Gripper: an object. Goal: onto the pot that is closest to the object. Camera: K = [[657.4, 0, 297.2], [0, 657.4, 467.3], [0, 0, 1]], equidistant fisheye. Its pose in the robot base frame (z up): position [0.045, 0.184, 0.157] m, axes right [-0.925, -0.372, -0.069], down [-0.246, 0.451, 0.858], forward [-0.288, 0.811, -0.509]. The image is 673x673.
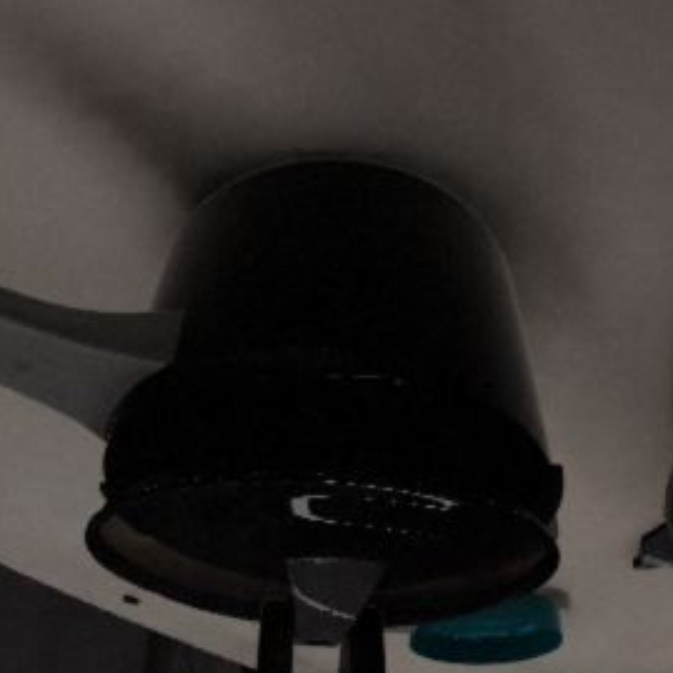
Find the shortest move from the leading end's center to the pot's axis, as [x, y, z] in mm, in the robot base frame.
[-0.7, 0.2, 0.0]
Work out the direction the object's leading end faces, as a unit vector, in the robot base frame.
[0.04, -0.09, -1.00]
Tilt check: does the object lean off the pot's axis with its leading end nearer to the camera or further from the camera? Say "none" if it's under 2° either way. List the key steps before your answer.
If it were straight, the object would be seen about 67° from end-on
It's seen about 73° from end-on
Its rear end leans 73 - 67 = 6° further from the camera, so its leading end points nearer to the camera
Final answer: nearer
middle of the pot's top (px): (326, 510)
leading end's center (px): (321, 556)
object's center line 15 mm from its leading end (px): (318, 617)
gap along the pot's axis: 12.8 mm
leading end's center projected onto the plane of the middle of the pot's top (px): (324, 509)
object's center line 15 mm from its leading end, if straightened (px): (318, 615)
